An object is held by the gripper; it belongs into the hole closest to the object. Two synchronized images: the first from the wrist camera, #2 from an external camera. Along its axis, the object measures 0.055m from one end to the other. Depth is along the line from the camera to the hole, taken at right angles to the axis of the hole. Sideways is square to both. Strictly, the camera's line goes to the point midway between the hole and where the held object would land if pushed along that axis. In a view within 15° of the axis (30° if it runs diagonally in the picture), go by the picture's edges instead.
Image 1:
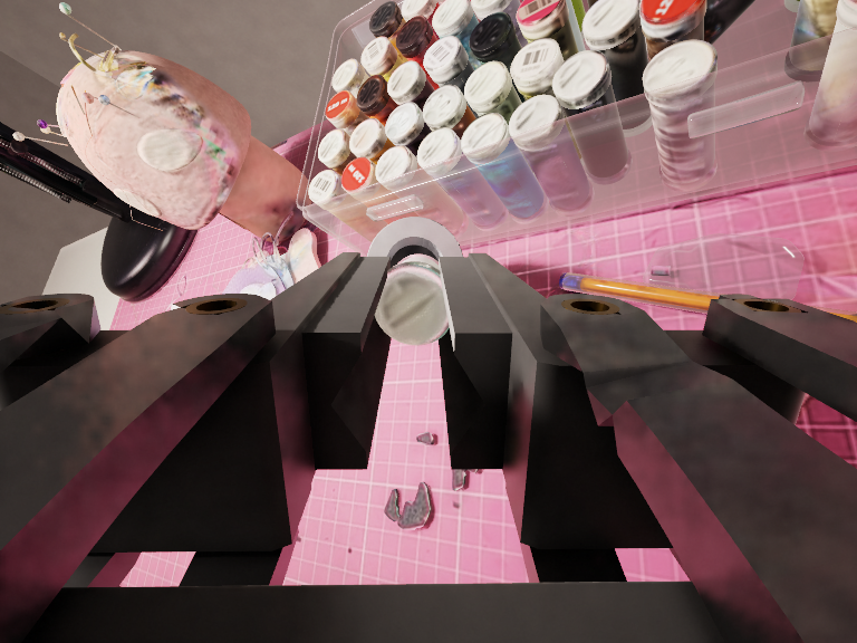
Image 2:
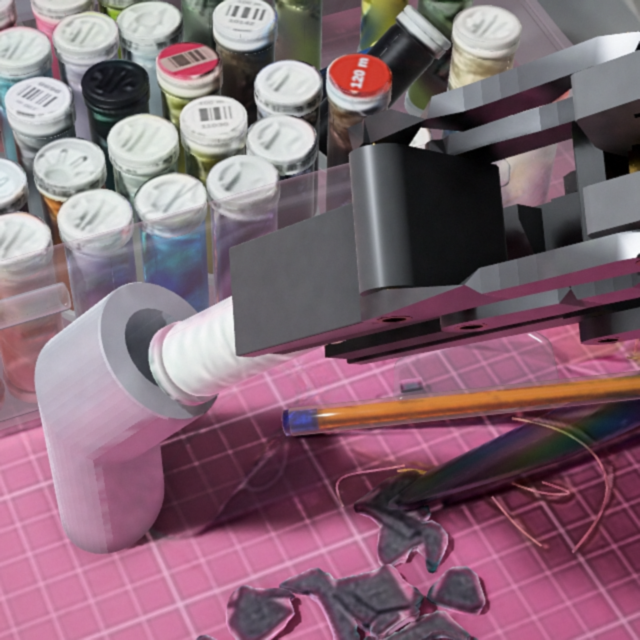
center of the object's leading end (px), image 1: (419, 281)
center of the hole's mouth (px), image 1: (415, 266)
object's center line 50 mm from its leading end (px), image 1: (412, 296)
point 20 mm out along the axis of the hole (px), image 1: (416, 261)
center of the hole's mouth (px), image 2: (163, 349)
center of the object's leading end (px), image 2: (181, 366)
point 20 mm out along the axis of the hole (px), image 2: (215, 312)
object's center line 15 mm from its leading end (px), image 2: (220, 345)
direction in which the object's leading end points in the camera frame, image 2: [-0.65, 0.33, 0.69]
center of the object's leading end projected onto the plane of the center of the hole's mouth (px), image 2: (173, 371)
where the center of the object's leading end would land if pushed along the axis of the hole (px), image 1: (419, 281)
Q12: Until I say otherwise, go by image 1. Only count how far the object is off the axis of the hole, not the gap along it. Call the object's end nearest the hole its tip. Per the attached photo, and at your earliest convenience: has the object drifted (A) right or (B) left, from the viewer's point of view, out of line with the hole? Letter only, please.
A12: A
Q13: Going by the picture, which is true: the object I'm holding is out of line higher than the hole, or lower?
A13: lower
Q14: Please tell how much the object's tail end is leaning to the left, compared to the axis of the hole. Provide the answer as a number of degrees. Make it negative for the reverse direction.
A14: +3.0
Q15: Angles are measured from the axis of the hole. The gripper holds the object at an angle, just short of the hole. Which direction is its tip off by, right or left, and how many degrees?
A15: Right, 3.0 degrees
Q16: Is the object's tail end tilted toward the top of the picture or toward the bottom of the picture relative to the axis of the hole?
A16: down
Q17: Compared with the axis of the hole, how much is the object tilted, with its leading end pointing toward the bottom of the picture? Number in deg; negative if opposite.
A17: -6.3
